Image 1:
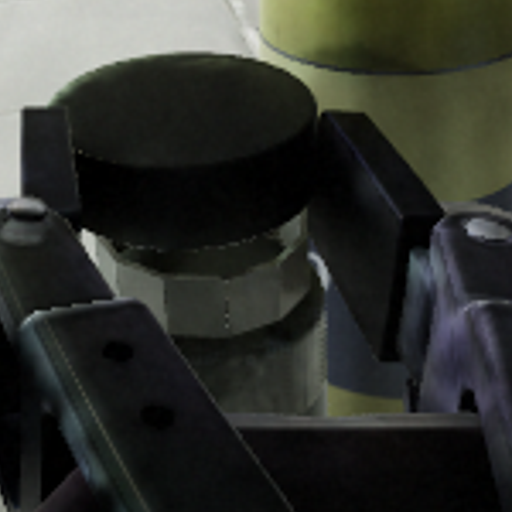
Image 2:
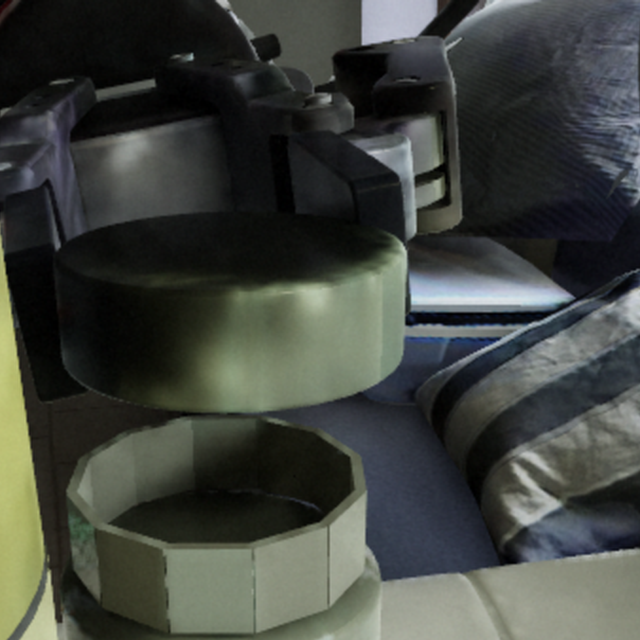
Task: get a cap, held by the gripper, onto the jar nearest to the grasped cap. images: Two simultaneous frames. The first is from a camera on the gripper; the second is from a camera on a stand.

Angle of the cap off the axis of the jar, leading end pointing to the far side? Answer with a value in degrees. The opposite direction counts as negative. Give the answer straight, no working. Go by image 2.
-1

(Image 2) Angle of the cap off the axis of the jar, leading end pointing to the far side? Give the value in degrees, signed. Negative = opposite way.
-1

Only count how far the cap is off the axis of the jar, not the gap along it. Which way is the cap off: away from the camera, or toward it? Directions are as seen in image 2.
away

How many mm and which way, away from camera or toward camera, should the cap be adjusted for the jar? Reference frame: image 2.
8.8 mm toward the camera.

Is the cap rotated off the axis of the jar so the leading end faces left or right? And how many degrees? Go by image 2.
0°

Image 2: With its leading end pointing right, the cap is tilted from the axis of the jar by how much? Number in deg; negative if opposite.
0

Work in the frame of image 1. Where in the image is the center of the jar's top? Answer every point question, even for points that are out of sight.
[201, 220]

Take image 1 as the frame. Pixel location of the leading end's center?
[181, 179]

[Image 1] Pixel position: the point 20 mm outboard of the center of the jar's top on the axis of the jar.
[195, 120]

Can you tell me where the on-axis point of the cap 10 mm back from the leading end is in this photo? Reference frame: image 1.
[178, 126]

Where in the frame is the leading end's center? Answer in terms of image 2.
[232, 352]

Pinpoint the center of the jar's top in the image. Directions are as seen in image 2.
[216, 473]

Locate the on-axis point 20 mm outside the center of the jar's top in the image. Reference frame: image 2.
[210, 326]

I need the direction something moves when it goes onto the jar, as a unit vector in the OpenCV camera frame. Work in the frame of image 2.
[0.02, 0.92, 0.40]

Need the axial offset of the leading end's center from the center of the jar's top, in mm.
13.3

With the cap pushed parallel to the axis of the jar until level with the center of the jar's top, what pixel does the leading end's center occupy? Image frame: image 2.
[235, 444]

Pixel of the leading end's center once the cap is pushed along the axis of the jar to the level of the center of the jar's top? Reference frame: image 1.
[186, 247]

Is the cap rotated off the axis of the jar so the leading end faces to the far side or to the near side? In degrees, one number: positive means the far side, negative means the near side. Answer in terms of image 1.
1

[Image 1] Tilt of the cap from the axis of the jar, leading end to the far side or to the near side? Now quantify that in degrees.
1° to the far side
